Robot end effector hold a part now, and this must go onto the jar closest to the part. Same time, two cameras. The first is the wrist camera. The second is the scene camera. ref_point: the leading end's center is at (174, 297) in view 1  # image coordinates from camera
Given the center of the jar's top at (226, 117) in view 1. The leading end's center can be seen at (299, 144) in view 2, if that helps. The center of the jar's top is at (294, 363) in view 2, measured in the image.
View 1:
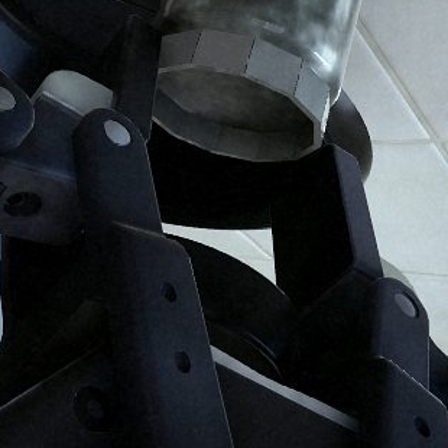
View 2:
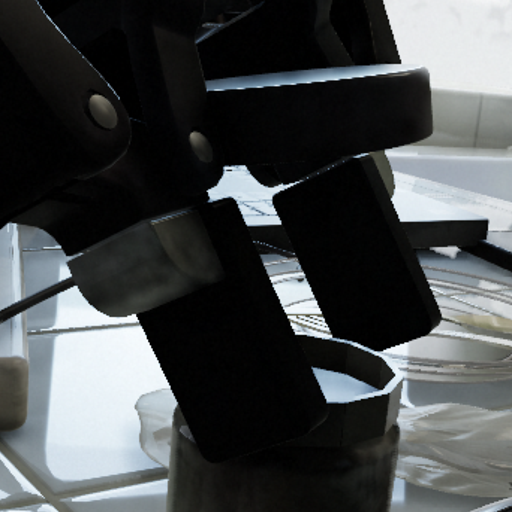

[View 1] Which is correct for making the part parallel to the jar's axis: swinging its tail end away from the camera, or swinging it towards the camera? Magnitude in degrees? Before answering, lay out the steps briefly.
Leading end at (174, 297)
10 mm back along its center line: (158, 350)
If it were straight, that would be at (158, 354)
The difference has a component of 2.0 px towards the camera
At about 0.98 px/mm, that's 2.0 / 0.98 = 2.0 mm
Its tail end leans asin(2.0 / 10) = 12° that way, so its leading end points away from the camera
So: Away, 12 degrees
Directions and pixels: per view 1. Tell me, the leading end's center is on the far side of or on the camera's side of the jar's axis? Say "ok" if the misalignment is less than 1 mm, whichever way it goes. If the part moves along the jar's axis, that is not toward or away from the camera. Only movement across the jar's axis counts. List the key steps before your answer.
View 1: leading end at (174, 297), jar at (226, 117)
View 2: leading end at (299, 144), jar at (294, 363)
Let g be the gap along the axis, d the offset away from view 1's camera, and s the offset to the right in view 1
s ≈ 0.2 mm
In view 1 it looks 33.1 mm out along the axis: 0.9 g + 0.44 d = 33.1
In view 2 it looks -3.0 mm across the axis (right is positive): 1.0 d + 0.01 s = -3.0
Solving: g = 38.2 mm, d = -3.0 mm
So: Camera's side
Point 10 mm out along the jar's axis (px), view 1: (213, 161)
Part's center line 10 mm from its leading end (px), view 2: (292, 83)
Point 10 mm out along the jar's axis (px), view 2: (300, 308)
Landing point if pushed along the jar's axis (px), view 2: (277, 360)
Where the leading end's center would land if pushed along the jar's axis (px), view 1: (229, 111)
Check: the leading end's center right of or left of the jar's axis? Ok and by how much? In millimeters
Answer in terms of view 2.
Left, 3.0 mm
